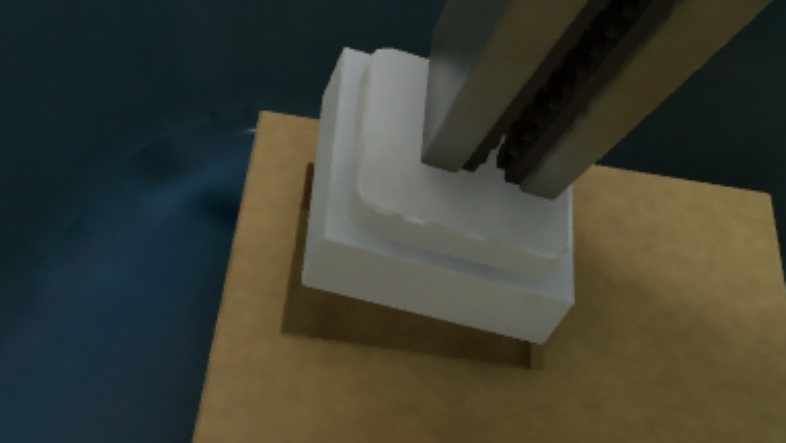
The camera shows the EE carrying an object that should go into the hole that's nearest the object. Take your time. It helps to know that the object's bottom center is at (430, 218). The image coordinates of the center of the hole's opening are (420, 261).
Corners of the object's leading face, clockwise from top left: (322, 95), (543, 159), (543, 346), (300, 285)
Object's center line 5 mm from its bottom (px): (444, 194)
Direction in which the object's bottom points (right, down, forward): [-0.39, 0.53, 0.75]
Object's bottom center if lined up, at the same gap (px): (429, 217)
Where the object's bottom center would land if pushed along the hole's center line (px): (421, 262)

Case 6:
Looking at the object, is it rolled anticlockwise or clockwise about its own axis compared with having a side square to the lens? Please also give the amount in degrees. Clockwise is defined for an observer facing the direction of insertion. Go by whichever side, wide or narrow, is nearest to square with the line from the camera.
20 degrees anticlockwise

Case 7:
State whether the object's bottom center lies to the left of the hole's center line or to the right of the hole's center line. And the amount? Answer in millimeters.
0.1 mm right

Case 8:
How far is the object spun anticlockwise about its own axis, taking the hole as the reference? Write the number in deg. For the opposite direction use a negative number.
2

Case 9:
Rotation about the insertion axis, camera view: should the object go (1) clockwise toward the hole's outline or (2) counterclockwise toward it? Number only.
1

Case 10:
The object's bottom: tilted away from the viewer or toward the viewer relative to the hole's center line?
Away

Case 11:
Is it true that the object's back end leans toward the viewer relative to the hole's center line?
Yes

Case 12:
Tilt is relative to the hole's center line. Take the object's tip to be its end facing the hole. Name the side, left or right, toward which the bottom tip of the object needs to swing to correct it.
right

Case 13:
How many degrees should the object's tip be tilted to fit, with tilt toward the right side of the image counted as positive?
12°
